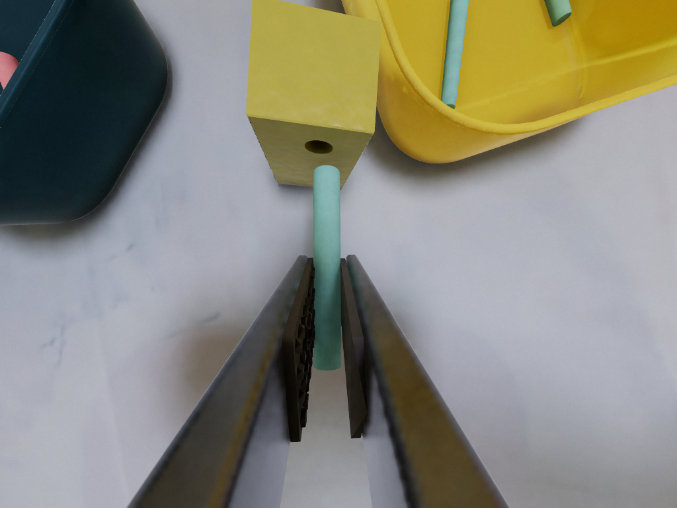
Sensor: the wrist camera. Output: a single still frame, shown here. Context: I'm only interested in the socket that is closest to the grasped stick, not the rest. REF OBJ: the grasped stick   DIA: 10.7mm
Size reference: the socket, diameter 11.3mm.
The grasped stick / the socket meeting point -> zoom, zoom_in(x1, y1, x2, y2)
zoom_in(240, 120, 390, 270)
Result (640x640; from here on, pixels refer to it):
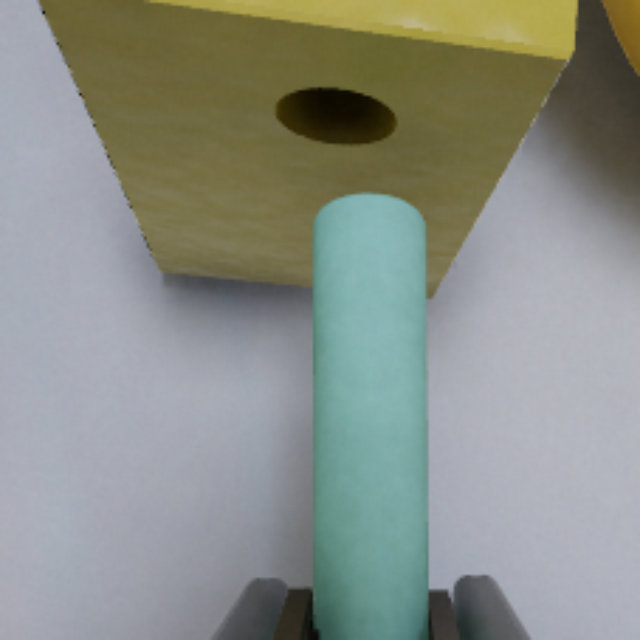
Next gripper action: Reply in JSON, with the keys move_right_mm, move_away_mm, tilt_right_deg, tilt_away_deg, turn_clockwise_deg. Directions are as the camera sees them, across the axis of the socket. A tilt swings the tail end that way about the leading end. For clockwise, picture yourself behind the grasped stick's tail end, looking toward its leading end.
{"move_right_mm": -3.7, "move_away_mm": -1.6, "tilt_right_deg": -3, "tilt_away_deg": 13, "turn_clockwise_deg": 0}
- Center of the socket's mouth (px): (336, 118)
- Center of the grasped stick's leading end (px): (369, 224)
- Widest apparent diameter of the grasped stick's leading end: 113 px
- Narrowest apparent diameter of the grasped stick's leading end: 64 px
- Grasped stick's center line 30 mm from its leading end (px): (371, 528)
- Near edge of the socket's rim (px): (336, 88)
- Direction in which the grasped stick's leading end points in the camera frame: [-0.02, -0.98, 0.21]
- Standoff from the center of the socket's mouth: 9 mm
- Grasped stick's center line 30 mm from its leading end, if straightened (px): (350, 538)
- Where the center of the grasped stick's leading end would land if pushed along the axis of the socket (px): (375, 130)
